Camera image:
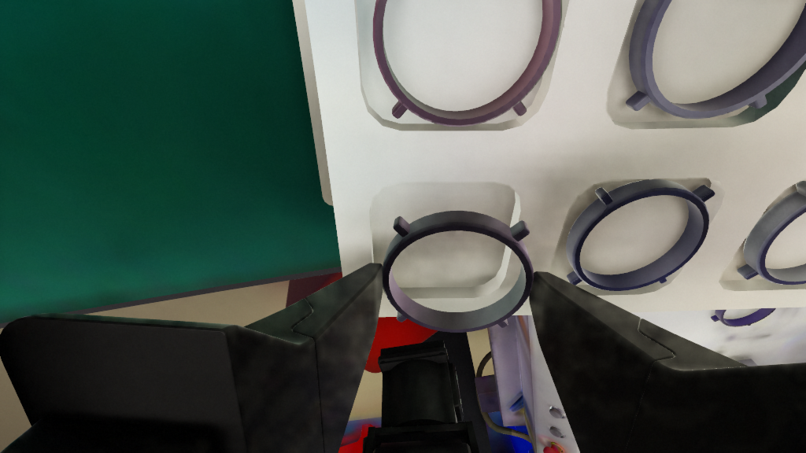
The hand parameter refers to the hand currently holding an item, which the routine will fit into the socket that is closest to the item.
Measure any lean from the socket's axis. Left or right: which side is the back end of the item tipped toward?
Left
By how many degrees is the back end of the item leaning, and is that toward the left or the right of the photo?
6.1°, toward the left.
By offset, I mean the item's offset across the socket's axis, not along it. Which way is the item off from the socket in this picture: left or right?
right
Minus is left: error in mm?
2.7 mm
